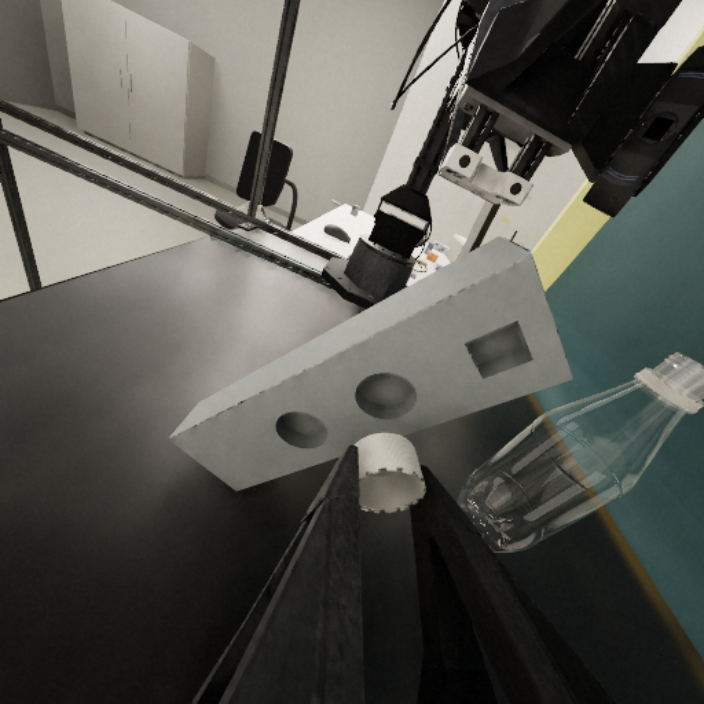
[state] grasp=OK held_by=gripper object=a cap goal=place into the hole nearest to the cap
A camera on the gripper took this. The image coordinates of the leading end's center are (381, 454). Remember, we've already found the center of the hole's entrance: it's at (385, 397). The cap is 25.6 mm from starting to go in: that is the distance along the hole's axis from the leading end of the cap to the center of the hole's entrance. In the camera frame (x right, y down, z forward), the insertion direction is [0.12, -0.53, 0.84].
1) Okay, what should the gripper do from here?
Swing the cap's rear end 9° left, pivoting on its leading end. Move the cap 0.9 mm right and 11.0 mm to the near side. Then slide it straight in.
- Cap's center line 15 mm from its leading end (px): (386, 485)
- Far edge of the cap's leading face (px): (381, 473)
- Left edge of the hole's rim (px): (355, 396)
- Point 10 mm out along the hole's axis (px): (385, 411)
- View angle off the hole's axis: 41°
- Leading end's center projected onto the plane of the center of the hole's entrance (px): (383, 413)
